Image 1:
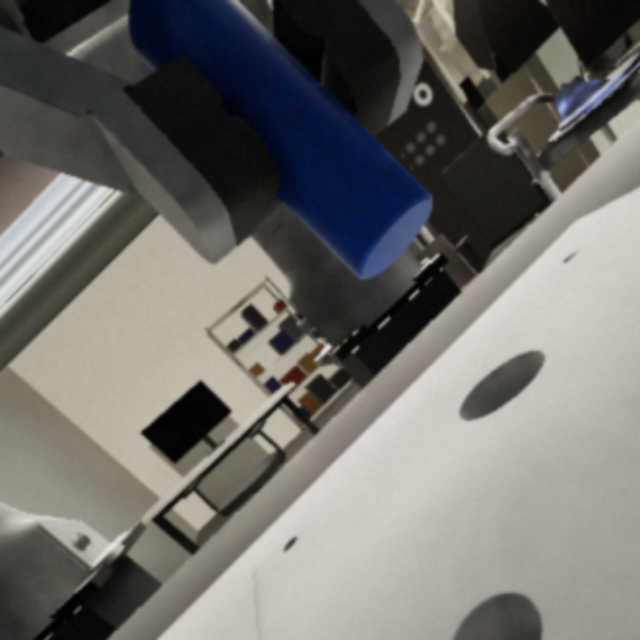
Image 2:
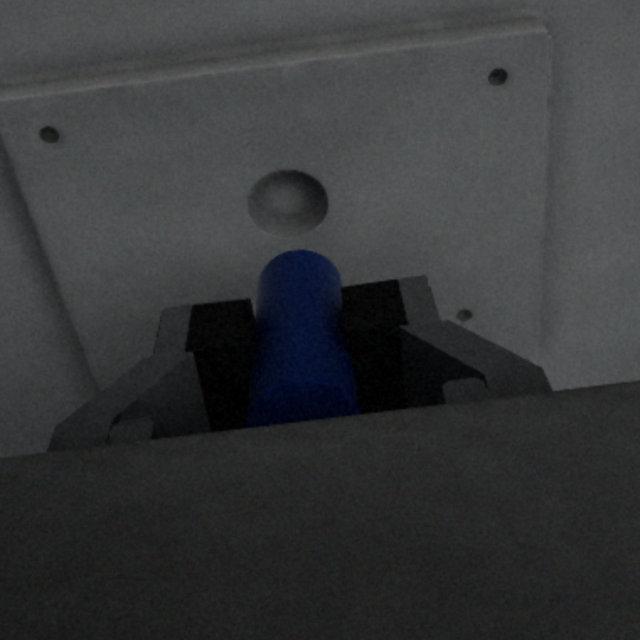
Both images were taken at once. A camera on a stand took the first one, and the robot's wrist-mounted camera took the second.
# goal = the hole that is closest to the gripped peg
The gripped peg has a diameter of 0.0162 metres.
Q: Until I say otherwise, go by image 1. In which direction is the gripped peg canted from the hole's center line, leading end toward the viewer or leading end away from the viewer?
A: toward
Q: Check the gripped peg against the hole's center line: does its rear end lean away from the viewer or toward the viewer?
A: away
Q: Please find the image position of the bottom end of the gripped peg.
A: [397, 241]
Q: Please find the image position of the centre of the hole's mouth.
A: [499, 384]
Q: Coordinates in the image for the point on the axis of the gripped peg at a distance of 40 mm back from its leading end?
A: [214, 57]
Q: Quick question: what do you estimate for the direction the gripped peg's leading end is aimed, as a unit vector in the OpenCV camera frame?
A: [0.70, 0.71, 0.00]
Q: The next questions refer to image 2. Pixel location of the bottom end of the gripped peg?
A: [300, 288]
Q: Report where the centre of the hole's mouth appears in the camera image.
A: [287, 205]
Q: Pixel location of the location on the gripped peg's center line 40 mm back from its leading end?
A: [303, 396]
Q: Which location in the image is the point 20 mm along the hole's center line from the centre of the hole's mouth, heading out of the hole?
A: [290, 260]
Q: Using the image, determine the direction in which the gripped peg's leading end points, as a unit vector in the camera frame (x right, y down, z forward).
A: [-0.03, -0.40, 0.91]
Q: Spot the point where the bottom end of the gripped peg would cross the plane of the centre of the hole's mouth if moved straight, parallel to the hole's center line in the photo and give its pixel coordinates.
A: [295, 206]
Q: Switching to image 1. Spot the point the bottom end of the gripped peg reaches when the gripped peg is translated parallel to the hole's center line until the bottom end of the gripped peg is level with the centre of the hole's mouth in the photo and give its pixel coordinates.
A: [507, 377]
